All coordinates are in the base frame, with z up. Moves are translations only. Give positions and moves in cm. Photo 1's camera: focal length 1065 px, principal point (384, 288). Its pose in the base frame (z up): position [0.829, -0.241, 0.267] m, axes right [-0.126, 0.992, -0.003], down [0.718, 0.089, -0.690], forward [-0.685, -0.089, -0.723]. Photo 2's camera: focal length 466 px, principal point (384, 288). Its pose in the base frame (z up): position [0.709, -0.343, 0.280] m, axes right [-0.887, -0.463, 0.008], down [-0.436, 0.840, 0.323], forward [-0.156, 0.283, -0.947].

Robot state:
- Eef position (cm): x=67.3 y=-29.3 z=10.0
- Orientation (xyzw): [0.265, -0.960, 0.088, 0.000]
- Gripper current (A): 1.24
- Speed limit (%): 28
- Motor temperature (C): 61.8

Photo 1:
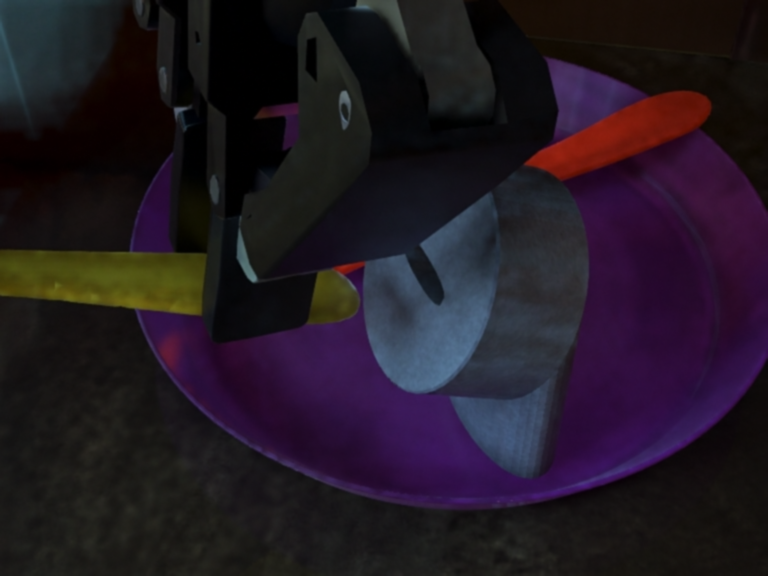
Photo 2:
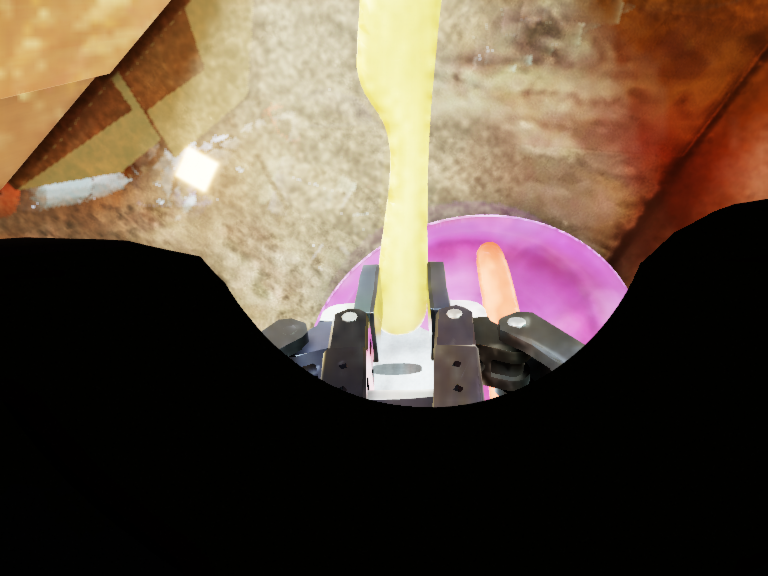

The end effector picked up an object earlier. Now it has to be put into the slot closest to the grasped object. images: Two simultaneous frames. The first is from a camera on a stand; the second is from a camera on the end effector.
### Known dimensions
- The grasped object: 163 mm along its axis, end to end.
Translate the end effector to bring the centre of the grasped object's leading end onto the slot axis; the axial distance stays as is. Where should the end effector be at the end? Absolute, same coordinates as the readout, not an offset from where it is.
x=67.2 y=-28.9 z=10.9
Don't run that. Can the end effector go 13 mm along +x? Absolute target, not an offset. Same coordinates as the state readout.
x=68.6 y=-29.3 z=10.0
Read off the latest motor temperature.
61.8 C
